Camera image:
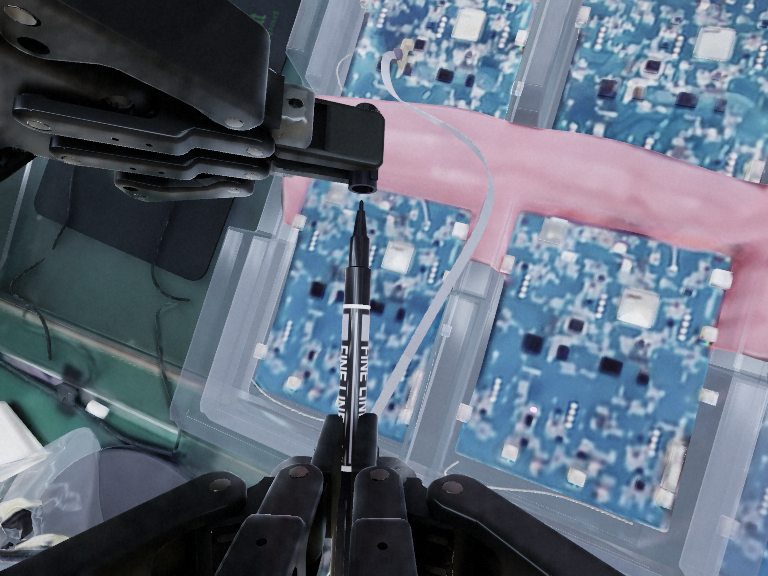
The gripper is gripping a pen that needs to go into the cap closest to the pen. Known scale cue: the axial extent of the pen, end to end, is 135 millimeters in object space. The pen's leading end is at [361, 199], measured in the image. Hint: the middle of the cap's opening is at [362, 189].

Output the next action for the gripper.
Move the pen 1.8 mm nearer to the camera. Then slide it straight in.
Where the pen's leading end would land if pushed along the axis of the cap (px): [362, 190]
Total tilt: 1°
